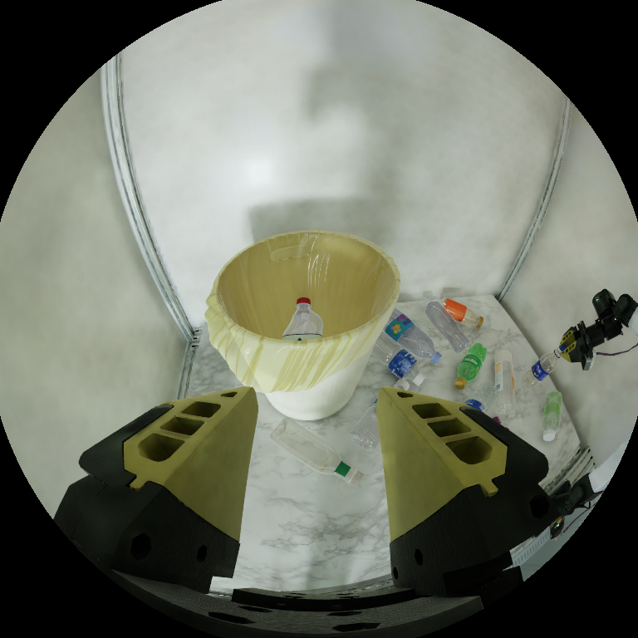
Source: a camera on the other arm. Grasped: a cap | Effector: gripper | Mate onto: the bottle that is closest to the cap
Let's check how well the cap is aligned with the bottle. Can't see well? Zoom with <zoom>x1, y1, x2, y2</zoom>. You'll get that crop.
<zoom>510, 320, 610, 420</zoom>
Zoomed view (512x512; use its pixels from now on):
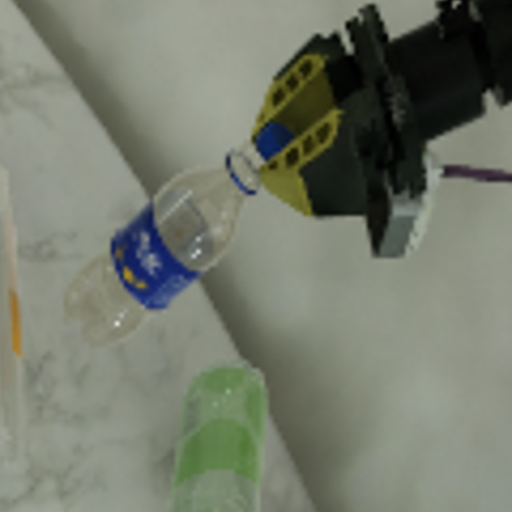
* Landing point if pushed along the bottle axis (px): [263, 163]
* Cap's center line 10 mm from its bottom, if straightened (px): [283, 143]
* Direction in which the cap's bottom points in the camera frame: [-0.02, 0.69, 0.72]
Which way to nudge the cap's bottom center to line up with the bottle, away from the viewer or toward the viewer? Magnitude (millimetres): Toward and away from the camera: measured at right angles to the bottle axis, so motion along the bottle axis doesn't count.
Hard to tell from this view: somewhere between 14.0 mm toward and 10.0 mm away. A closer look or another angle would help.
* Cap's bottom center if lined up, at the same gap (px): [266, 148]
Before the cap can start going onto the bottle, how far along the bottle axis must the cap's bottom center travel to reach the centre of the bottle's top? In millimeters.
Unclear from this far: probably 0 to 73 mm. A closer look would help.
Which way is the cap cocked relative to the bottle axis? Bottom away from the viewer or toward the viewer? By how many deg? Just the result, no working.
1° toward
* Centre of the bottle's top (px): [257, 157]
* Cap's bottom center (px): [272, 154]
